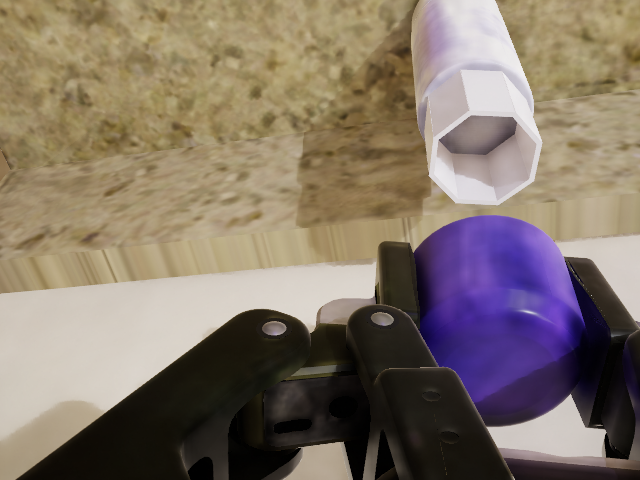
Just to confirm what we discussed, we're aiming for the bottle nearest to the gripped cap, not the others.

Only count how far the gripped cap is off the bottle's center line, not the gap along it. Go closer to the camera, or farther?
Closer.
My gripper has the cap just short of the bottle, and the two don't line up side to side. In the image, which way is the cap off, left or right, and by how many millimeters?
Left, 6.4 mm
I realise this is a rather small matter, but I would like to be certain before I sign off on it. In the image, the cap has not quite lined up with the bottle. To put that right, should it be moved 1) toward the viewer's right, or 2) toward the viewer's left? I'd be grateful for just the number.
1
